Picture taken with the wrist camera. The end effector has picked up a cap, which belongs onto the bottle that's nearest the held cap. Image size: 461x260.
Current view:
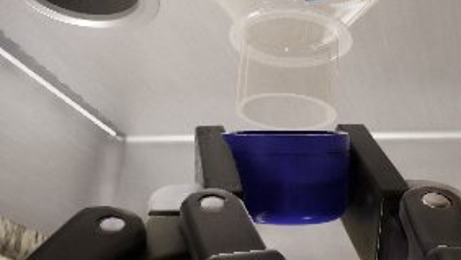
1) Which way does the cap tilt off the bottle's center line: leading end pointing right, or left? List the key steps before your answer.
Leading end at [284, 132]
10 mm back along its center line: [284, 174]
If it were straight, that would be at [281, 173]
The difference has a component of 3.3 px right
At about 4.33 px/mm, that's 3.3 / 4.33 = 0.8 mm
Its tail end leans asin(0.8 / 10) = 5° that way, so its leading end points left
Answer: Left

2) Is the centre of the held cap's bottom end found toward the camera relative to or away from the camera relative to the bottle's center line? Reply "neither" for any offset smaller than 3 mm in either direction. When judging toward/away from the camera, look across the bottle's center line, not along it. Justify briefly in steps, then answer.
Leading end at [284, 132], bottle at [285, 113]
Gap along the axis ≈ 7.8 mm
Pushed straight on, it lands at [286, 102]
Its miss has a component of 10.9 px toward the camera
Scale that way ≈ 1.54 px/mm
Offset = 10.9 / 1.54 = 7.1 mm
Answer: Toward

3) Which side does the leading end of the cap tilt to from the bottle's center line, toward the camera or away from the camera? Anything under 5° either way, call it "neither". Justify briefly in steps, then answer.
If it were straight, the cap would be seen about 70° from end-on
It's seen about 92° from end-on
Its tail end leans 92 - 70 = 22° away from the camera, so its leading end points toward the camera
Answer: Toward

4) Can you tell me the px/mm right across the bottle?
4.0

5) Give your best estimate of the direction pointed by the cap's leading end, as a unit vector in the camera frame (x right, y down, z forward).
[-0.01, -1.00, 0.04]

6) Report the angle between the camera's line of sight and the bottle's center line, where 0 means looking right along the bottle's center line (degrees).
68°

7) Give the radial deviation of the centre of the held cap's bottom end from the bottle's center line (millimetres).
7.1 mm
